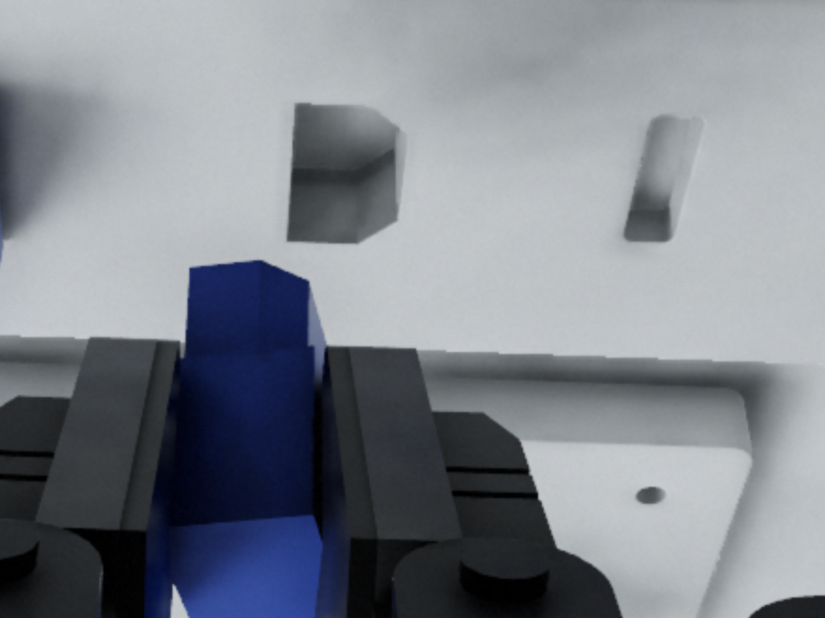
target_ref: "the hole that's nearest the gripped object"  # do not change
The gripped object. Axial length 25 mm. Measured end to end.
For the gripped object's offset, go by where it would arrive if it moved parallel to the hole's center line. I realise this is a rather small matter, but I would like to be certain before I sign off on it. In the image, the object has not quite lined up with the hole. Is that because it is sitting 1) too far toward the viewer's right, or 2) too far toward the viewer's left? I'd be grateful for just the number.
2
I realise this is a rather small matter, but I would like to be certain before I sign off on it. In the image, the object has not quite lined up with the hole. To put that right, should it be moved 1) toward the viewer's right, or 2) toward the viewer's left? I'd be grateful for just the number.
1
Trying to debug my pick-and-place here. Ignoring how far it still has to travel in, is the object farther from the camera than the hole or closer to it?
Closer
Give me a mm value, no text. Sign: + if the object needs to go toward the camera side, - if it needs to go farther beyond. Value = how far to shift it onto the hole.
-4
